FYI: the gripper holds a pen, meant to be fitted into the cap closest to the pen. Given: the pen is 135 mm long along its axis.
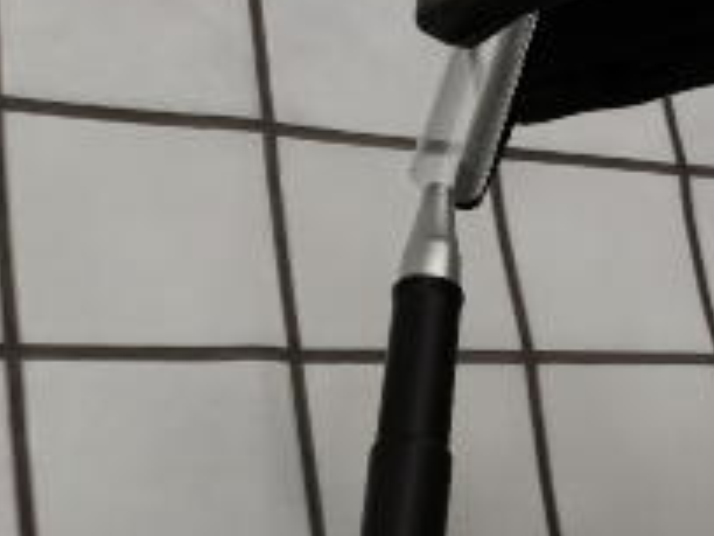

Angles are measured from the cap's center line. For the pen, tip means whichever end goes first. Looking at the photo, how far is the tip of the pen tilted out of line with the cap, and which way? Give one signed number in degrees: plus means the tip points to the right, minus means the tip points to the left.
-10°

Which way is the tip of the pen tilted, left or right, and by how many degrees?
Left, 10 degrees

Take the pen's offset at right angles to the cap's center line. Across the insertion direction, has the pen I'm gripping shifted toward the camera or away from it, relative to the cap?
It has shifted toward the camera.

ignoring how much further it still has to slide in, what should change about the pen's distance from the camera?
make it farther

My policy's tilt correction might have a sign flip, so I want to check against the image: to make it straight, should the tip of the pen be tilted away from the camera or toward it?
The tip should be tilted toward the camera.

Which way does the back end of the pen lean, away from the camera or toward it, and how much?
Toward the camera, 3 degrees.
